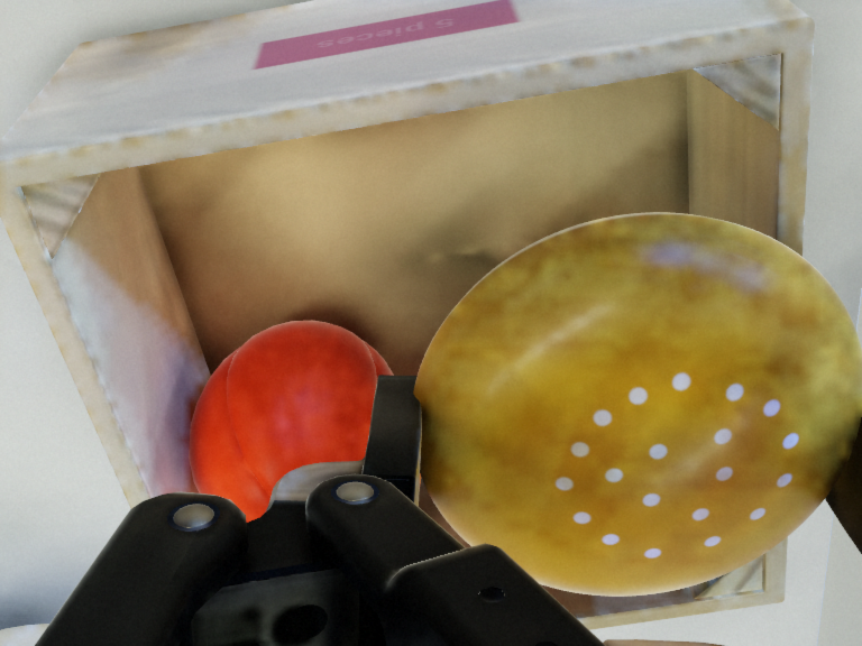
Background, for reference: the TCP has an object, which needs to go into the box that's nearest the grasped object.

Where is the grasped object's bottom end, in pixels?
[629, 403]
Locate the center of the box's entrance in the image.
[449, 420]
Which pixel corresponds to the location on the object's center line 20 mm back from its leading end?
[655, 483]
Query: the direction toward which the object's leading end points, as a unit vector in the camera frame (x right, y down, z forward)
[-0.02, -0.52, 0.85]
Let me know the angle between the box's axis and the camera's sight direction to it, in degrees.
38 deg
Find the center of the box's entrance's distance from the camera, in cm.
19.0 cm
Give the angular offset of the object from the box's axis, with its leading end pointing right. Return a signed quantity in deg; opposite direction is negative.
1
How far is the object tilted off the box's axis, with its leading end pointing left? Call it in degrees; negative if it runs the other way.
-1
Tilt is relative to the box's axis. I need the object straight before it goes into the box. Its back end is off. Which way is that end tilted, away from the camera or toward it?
Toward the camera.
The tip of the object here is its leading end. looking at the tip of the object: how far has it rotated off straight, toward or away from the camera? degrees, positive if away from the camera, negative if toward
+2°
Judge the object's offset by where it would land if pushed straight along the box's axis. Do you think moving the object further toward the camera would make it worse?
Yes
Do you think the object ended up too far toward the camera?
Yes
